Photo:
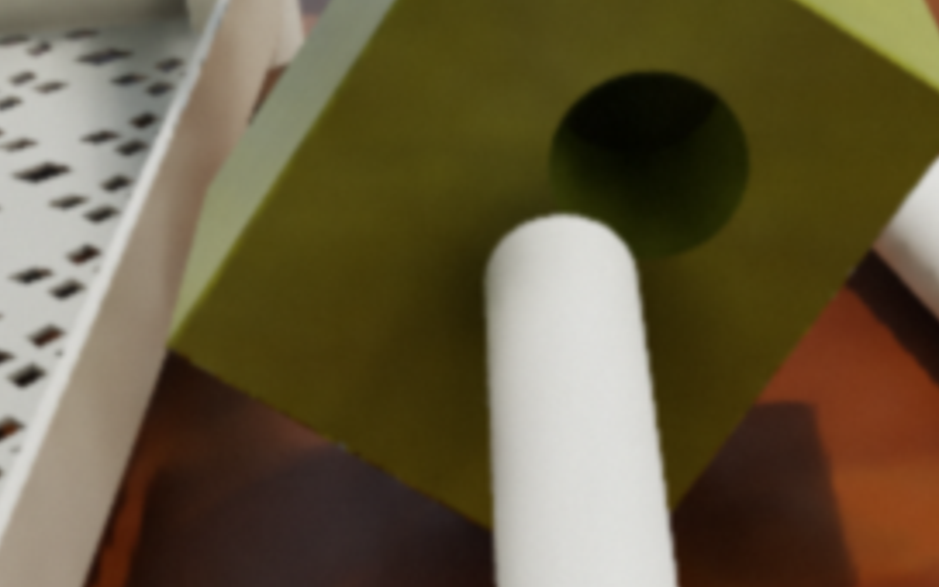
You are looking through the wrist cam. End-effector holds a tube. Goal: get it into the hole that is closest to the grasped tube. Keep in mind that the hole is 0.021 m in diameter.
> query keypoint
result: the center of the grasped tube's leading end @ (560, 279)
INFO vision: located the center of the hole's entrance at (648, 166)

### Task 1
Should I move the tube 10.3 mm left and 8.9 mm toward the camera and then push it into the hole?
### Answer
No. That move goes the wrong way. Swing the tube's tail end 9° toward the camera, pivoting on its leading end. Shift the tube 10.3 mm right and 8.9 mm toward the camera. Then slide it straight in.
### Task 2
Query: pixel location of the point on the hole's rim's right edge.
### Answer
(749, 156)
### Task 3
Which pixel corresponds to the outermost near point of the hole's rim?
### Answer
(640, 71)
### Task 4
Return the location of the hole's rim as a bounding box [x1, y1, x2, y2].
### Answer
[548, 71, 749, 258]
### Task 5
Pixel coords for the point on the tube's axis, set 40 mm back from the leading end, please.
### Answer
(580, 512)
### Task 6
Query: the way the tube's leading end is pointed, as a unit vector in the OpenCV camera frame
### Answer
[-0.04, -0.50, 0.86]
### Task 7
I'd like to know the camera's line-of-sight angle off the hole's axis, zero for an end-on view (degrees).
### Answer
21°
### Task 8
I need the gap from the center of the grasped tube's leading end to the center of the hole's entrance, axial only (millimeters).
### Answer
6.7 mm
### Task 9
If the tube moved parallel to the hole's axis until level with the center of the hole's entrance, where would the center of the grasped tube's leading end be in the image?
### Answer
(559, 254)
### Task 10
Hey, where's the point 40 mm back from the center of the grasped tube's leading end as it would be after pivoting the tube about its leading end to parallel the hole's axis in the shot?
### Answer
(570, 456)
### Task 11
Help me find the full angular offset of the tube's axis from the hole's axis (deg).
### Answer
9°
